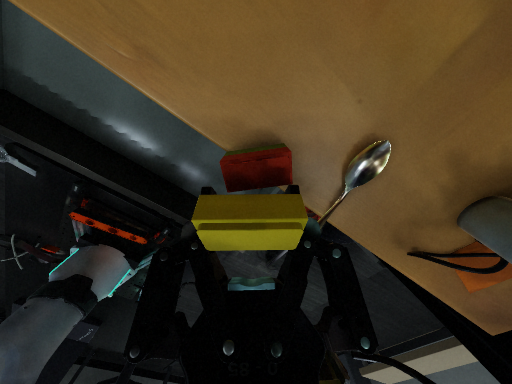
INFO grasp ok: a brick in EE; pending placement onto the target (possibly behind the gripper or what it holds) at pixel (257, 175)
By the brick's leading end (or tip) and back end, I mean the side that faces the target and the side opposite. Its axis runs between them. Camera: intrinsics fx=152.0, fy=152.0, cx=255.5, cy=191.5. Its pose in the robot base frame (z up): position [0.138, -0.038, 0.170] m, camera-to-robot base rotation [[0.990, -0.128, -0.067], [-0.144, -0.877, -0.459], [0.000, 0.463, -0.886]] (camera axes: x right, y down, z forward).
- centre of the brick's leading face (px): (251,209)
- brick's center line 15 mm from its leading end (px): (250,228)
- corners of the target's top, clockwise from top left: (221,165), (289,155), (291,184), (228,192)
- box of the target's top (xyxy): [221, 155, 291, 192]
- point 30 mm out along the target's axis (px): (257,190)
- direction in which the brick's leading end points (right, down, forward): [-0.01, -0.73, 0.69]
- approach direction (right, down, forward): [0.00, -0.46, 0.89]
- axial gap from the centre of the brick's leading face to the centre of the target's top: 38 mm
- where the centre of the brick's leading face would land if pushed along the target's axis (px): (252,186)
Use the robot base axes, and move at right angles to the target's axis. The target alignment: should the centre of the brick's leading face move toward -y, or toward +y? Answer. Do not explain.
+y
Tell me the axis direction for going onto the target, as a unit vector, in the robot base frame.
[0.00, 0.00, -1.00]
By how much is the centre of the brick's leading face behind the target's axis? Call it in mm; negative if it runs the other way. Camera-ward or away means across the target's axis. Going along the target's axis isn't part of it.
11
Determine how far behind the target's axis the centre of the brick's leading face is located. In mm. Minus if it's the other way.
11
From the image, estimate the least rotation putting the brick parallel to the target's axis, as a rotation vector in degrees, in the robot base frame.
[-19, 2, 0]
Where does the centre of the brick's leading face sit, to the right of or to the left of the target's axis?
left
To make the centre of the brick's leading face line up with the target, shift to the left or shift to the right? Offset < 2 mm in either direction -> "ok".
right
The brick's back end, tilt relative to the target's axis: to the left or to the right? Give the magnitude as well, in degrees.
right, 1°
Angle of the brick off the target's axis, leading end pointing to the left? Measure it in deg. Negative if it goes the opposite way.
1
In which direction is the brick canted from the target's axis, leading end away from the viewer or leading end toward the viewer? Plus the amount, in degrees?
toward, 19°
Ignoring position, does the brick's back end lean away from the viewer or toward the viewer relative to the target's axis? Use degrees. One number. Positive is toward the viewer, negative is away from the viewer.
-19
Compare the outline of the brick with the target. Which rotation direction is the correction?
Counterclockwise
